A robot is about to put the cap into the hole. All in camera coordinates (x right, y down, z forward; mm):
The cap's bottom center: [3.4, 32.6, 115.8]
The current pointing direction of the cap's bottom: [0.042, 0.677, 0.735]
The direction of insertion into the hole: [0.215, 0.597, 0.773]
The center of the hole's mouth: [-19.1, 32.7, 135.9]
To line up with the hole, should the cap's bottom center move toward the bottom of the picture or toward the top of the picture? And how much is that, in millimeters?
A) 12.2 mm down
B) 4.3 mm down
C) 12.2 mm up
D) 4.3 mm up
C
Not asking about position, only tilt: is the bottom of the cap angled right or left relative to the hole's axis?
left
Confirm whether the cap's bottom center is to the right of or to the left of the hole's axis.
right
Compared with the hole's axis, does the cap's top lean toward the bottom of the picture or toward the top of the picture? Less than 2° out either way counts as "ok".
up
